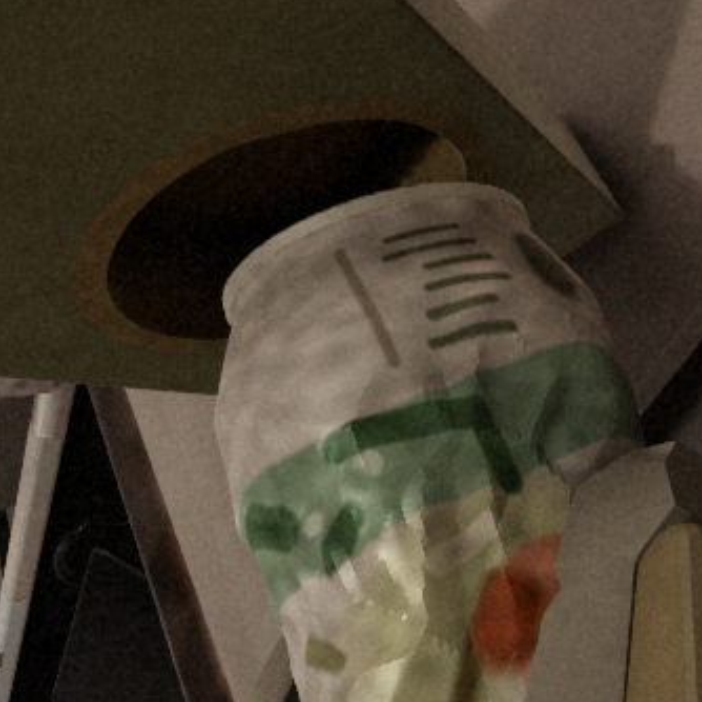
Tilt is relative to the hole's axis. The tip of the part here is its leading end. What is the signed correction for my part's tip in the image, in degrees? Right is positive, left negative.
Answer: -6.0°
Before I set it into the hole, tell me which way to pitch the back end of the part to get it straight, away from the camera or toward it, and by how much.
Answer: Toward the camera by 4.4°
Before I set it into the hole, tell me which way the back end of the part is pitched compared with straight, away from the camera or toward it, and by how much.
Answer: Away from the camera by 4.4°
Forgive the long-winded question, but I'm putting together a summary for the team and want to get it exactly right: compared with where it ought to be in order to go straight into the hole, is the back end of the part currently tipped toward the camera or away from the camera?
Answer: Away
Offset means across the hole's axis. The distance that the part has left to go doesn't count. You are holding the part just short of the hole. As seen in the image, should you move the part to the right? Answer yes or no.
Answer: No
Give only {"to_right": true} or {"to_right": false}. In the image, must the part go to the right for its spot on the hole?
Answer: {"to_right": false}
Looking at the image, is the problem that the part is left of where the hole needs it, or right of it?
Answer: It's right of it.
